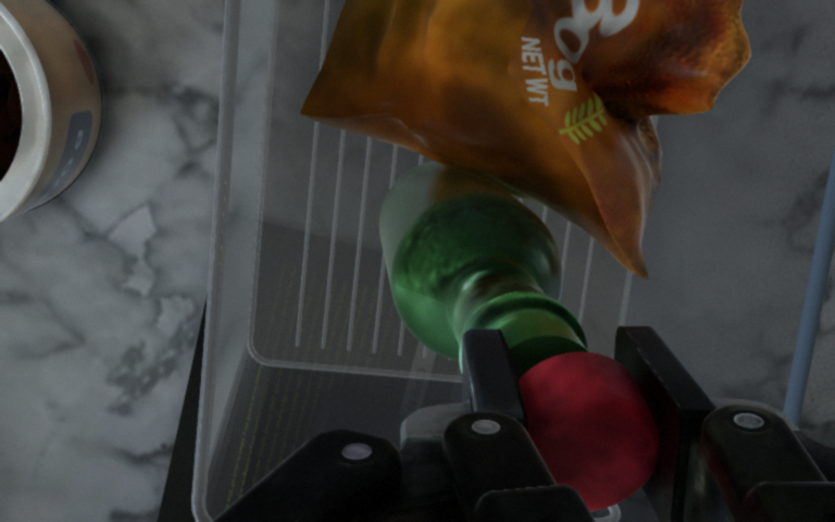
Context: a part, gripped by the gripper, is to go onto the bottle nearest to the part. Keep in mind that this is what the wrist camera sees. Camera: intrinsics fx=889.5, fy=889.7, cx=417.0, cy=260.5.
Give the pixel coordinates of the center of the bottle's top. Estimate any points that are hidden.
[545, 391]

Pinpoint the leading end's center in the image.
[571, 408]

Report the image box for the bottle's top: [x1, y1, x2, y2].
[487, 335, 602, 446]

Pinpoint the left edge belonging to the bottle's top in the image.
[486, 393]

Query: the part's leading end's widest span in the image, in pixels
138 px

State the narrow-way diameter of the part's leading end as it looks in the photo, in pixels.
108 px

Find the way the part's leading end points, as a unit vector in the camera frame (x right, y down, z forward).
[-0.06, -0.44, 0.89]

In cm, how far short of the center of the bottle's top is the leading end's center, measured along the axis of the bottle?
0.47 cm

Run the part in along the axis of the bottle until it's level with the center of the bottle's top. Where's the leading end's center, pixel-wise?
[565, 399]

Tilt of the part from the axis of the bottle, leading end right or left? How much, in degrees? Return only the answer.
right, 1°

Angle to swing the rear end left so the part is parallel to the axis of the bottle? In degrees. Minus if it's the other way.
-1

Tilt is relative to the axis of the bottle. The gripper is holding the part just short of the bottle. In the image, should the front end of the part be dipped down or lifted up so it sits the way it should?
down

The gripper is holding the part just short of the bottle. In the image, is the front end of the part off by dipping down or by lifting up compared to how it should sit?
up

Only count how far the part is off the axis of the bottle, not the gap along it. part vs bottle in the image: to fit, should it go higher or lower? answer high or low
high
